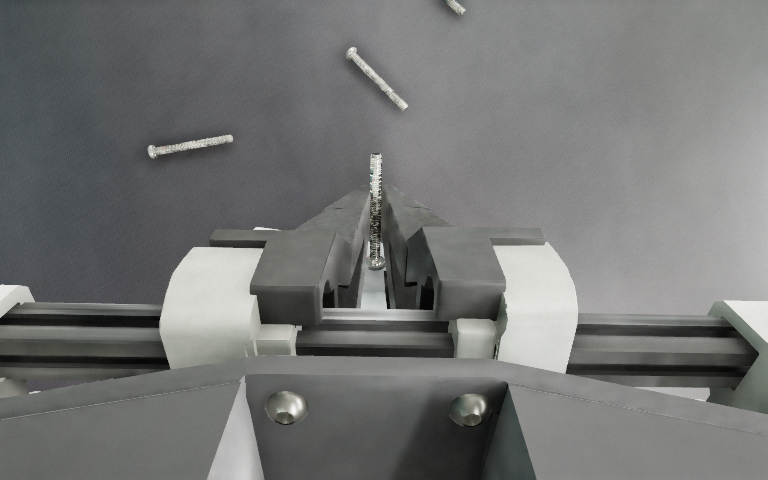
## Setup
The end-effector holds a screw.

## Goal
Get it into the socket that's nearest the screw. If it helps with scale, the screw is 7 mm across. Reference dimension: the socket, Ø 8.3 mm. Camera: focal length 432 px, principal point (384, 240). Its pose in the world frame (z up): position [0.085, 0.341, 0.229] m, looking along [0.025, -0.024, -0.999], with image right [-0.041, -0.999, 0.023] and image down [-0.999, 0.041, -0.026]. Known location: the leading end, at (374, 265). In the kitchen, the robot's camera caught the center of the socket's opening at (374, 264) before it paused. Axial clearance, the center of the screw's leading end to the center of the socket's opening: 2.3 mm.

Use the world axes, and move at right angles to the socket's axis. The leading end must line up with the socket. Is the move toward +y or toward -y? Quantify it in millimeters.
0.1 mm -y
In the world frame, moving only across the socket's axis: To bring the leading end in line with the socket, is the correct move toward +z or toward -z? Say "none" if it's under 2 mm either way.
-z
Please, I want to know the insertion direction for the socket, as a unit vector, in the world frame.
[-0.87, 0.04, -0.50]
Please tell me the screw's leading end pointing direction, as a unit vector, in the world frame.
[-0.88, 0.05, -0.48]
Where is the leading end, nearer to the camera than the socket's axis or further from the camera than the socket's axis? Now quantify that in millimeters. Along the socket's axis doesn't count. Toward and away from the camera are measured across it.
4.0 mm nearer
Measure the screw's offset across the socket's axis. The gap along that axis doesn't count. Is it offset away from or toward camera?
Toward
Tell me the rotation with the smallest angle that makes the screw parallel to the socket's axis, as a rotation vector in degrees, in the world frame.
[0, -1, 0]
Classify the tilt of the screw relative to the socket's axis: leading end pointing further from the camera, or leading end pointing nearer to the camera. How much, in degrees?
1° nearer
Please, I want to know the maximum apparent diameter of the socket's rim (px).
22
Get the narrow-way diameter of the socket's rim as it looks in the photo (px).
11
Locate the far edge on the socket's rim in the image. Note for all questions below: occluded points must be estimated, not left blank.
(374, 259)
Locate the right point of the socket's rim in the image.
(385, 264)
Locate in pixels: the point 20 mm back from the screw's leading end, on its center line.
(375, 216)
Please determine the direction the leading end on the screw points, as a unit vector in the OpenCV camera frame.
[-0.02, 0.89, 0.46]
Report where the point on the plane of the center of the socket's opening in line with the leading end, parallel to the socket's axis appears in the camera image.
(374, 270)
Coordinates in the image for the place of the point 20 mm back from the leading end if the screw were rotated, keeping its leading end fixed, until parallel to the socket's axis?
(375, 216)
